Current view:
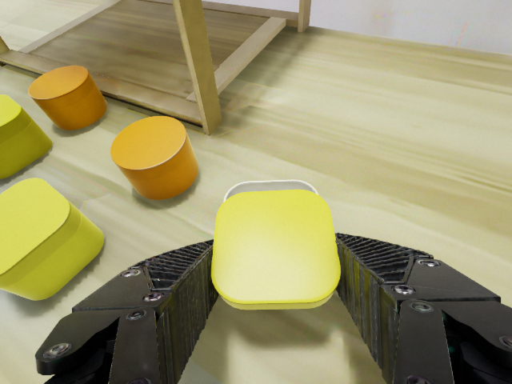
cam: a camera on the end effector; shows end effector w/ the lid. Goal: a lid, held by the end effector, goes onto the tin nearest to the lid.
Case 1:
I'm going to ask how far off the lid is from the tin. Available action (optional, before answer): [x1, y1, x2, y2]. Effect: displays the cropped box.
[140, 114, 410, 384]
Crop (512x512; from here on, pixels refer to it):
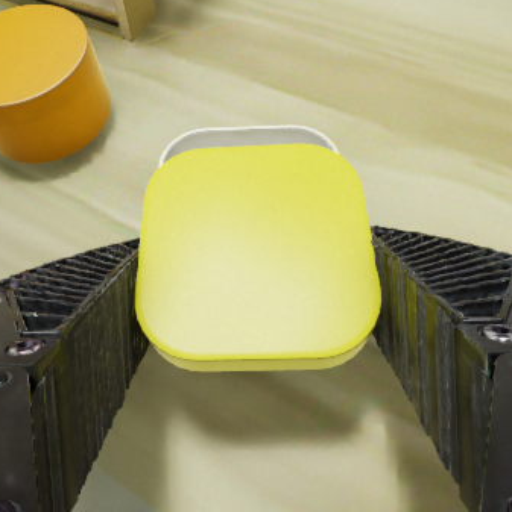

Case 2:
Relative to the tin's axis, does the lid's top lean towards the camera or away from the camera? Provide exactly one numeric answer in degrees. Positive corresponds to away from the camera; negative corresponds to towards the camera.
-1

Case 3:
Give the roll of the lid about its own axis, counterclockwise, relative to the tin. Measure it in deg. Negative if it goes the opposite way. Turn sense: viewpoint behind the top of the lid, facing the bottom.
1

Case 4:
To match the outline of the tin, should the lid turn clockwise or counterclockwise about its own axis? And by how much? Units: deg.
clockwise, 1°

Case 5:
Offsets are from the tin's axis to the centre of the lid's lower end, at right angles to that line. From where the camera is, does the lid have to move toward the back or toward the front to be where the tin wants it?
back

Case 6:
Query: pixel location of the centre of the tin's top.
[248, 200]

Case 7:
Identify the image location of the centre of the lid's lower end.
[255, 257]

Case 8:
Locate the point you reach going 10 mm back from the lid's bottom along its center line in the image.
[253, 240]

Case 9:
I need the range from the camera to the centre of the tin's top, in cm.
14.6 cm

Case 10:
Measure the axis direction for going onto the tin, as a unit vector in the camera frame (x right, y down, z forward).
[0.10, 0.59, 0.80]

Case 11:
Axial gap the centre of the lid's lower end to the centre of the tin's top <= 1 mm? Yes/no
yes

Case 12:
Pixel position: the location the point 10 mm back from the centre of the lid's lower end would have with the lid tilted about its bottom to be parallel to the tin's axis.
[253, 239]

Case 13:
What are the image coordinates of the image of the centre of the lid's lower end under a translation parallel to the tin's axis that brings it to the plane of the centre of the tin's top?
[255, 258]
